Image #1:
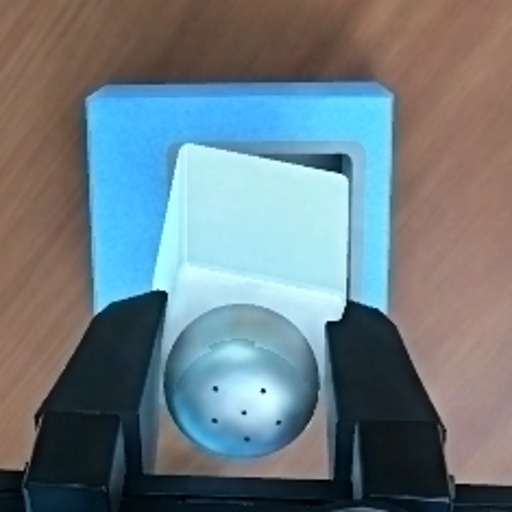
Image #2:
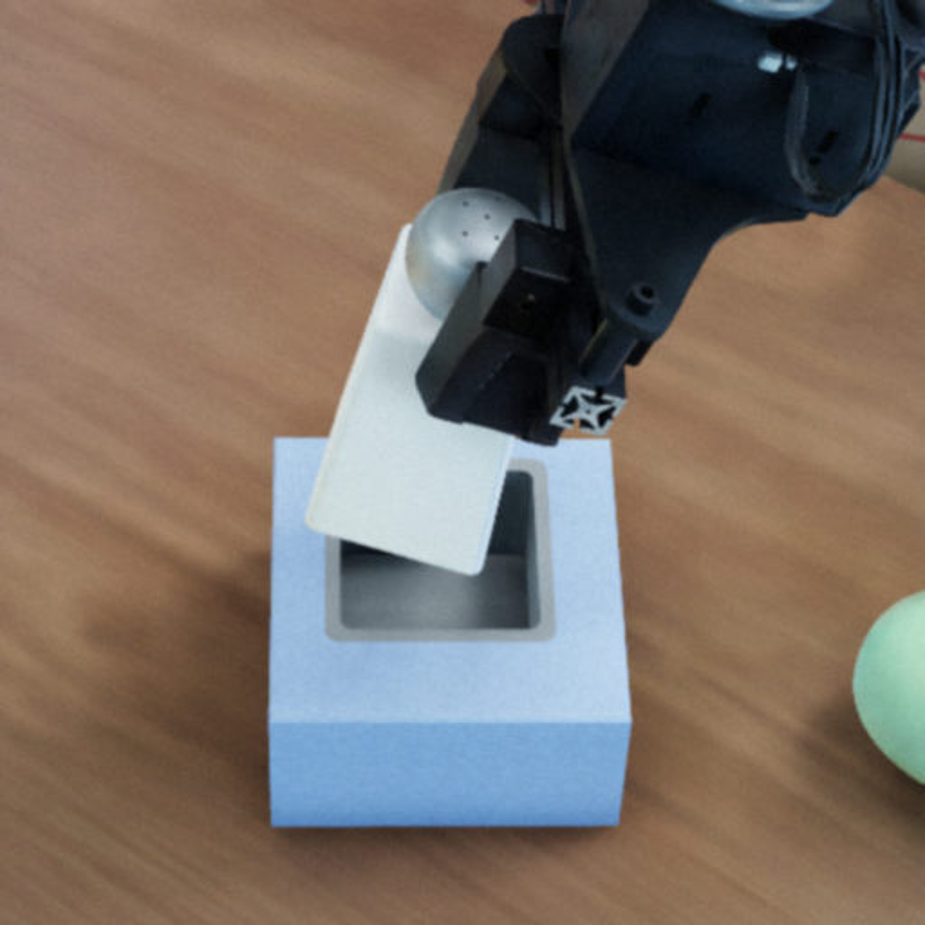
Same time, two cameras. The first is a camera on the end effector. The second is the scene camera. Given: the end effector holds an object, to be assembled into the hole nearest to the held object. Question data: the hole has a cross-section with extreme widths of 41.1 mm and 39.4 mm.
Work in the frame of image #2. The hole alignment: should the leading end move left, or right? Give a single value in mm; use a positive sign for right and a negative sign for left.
6.2

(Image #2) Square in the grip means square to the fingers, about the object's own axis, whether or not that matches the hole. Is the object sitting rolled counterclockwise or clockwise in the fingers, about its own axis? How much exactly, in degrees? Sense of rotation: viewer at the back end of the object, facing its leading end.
clockwise, 12°

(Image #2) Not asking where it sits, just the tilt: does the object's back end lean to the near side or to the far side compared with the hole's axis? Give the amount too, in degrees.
0°

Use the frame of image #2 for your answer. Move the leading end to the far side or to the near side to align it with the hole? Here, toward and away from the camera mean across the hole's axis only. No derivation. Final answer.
far side

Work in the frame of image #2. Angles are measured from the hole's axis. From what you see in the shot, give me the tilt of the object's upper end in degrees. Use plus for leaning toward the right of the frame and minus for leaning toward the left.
10°

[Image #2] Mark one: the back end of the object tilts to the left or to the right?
right

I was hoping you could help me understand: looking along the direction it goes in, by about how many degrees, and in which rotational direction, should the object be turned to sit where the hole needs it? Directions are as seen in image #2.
13° counterclockwise

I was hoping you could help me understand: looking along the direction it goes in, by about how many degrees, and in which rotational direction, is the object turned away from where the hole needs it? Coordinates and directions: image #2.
13° clockwise
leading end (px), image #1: (248, 230)
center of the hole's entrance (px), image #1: (265, 234)
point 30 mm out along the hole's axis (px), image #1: (267, 265)
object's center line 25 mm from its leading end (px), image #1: (247, 279)
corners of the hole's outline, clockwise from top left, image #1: (179, 154), (352, 153), (349, 311), (182, 311)
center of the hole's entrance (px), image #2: (438, 548)
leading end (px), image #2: (409, 486)
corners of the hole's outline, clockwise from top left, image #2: (340, 470), (532, 470), (541, 629), (340, 629)
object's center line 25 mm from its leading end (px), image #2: (434, 401)
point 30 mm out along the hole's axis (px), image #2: (442, 449)
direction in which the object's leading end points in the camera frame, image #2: [-0.20, 0.64, 0.74]
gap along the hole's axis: 23.9 mm
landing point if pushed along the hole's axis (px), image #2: (406, 563)
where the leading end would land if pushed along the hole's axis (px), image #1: (248, 208)
